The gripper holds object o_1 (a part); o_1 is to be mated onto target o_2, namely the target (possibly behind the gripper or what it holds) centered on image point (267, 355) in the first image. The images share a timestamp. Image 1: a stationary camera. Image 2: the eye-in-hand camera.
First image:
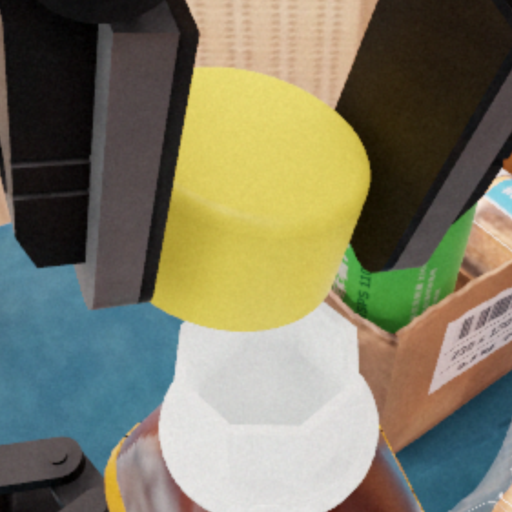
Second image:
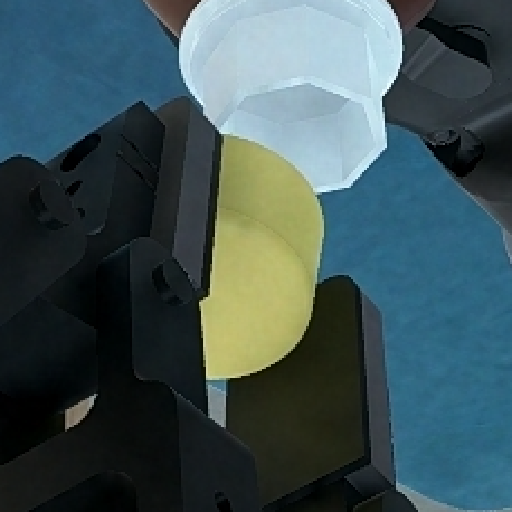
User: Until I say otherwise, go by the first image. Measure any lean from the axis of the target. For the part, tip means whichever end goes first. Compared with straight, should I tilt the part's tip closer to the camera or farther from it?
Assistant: Farther from the camera.
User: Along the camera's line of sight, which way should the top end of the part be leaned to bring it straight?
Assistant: Toward the camera
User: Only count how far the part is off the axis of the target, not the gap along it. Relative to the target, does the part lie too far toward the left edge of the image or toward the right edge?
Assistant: It lies too far toward the left edge.
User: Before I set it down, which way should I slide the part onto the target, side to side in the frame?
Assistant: Right
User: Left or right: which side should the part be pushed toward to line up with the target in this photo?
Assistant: right
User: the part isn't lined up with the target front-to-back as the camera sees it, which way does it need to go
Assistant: forward, toward the camera
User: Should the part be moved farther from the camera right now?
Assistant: No
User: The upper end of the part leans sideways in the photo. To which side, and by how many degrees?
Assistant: Right, 14°
